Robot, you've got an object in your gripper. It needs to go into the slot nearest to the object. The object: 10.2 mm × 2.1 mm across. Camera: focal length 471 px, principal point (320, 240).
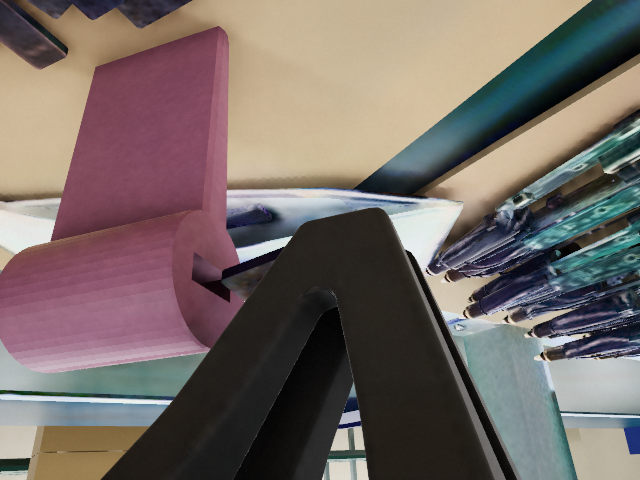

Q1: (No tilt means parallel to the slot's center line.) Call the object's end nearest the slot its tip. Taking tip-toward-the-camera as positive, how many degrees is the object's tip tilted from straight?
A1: -6 degrees

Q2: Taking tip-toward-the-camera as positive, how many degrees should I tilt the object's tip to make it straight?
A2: 6 degrees

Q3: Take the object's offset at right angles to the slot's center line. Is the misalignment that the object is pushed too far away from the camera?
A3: Yes

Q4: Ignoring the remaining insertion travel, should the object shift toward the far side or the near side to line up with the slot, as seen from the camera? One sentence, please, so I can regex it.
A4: It should shift toward the near side.

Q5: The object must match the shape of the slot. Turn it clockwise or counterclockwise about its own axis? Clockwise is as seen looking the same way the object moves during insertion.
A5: Counterclockwise

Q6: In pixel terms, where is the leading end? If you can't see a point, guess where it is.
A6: (237, 290)

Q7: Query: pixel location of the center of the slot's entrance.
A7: (212, 278)

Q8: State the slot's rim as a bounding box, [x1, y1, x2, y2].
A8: [191, 251, 230, 303]

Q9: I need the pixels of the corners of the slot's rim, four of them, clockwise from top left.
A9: (193, 251), (230, 277), (230, 303), (191, 279)

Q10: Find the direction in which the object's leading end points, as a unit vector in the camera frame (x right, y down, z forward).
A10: [-0.88, 0.33, 0.34]

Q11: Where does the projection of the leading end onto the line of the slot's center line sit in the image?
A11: (228, 275)

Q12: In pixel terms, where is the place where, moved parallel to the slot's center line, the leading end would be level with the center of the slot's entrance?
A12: (221, 292)
